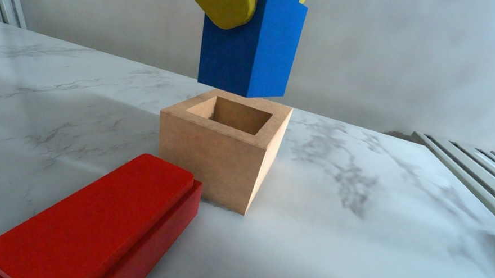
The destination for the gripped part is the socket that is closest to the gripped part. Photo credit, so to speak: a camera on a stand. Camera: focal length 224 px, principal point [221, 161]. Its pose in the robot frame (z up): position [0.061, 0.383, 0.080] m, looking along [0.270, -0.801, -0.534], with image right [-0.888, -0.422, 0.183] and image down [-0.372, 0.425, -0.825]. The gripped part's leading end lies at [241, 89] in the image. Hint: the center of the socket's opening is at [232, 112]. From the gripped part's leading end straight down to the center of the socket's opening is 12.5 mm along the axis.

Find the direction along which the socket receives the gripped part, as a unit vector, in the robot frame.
[0.00, 0.00, -1.00]

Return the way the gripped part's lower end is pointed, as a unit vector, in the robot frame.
[-0.07, 0.09, -0.99]

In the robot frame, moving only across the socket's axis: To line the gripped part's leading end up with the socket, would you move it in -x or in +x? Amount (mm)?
1.4 mm +x

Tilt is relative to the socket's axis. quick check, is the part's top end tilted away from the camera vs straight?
yes

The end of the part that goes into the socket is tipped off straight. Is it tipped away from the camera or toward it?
toward

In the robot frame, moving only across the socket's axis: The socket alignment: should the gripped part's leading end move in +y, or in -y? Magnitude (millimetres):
0.9 mm +y

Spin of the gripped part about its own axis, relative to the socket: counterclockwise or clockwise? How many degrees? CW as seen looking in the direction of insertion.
20° clockwise

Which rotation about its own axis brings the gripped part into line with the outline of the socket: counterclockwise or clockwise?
counterclockwise

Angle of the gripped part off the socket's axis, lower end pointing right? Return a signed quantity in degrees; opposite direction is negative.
2

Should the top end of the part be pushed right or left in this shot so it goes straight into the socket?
Right.
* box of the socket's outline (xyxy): [184, 95, 273, 135]
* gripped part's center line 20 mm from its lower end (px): [249, 45]
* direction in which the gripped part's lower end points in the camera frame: [-0.16, 0.88, 0.44]
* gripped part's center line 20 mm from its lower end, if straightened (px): [251, 45]
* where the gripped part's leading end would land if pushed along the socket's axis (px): [235, 112]
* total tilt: 6°
